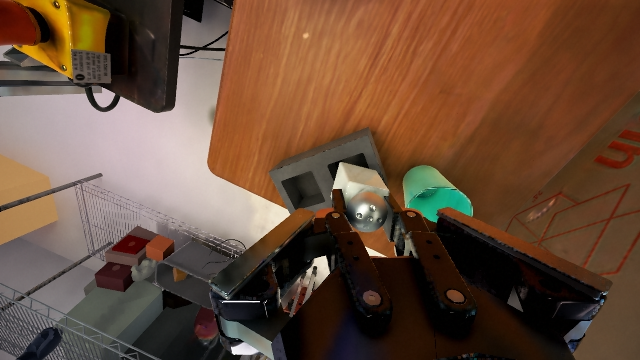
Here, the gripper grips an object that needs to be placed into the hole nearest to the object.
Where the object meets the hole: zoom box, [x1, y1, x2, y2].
[270, 140, 430, 300]
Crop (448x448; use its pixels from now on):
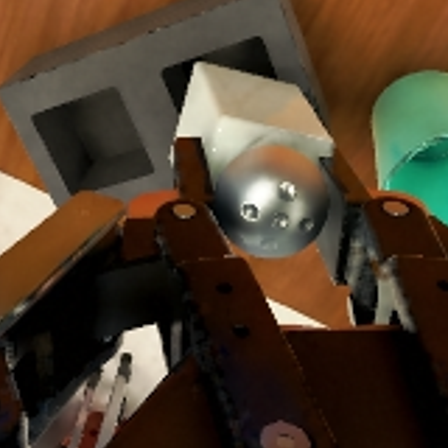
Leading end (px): (233, 123)
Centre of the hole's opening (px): (227, 100)
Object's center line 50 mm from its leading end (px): (257, 174)
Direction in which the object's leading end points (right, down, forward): [0.02, -0.24, 0.97]
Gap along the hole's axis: 6.4 mm
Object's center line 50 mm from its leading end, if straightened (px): (218, 201)
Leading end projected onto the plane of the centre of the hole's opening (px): (234, 115)
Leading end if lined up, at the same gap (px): (226, 108)
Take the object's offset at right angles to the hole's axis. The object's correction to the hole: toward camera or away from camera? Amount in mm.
Toward camera, 4.9 mm.
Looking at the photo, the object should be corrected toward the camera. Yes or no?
Yes
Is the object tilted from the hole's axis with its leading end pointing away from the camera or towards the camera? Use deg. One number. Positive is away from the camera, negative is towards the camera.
11
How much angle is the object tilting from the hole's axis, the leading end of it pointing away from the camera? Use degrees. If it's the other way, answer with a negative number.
11
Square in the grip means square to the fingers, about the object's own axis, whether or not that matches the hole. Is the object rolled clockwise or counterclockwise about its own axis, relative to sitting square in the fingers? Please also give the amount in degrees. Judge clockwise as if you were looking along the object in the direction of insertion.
Clockwise, 15°
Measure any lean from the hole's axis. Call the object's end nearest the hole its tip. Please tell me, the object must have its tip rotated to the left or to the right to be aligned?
To the right.
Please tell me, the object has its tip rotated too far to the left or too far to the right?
Too far to the left.
